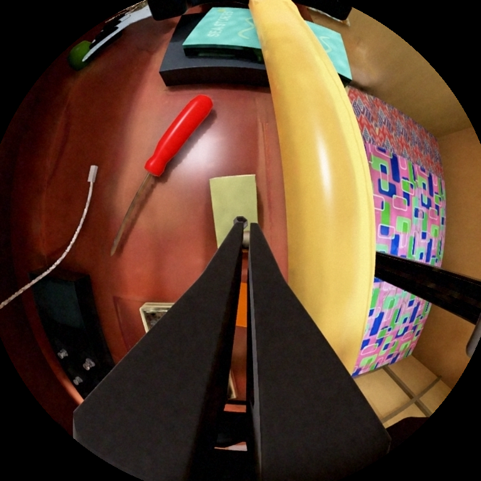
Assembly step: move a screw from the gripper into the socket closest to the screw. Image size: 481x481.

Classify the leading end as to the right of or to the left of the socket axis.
right

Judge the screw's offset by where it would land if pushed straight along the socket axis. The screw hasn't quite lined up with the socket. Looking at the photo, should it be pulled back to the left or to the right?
It should be pulled back to the left.

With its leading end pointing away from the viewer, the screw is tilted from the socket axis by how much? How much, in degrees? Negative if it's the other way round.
+17.1

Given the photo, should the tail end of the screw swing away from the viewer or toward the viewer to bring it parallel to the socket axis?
away

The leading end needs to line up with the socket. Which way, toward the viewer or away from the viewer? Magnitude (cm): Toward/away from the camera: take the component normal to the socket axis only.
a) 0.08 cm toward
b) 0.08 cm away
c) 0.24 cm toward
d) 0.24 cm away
d

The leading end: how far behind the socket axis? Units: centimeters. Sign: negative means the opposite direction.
-0.24

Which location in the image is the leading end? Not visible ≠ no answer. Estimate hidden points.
(247, 237)

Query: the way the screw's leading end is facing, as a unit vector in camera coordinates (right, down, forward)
[0.05, -0.11, 0.99]

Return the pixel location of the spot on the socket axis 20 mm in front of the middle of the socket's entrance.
(237, 232)

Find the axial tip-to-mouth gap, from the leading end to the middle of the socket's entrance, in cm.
2.99

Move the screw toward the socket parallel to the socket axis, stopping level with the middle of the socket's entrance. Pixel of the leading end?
(249, 221)
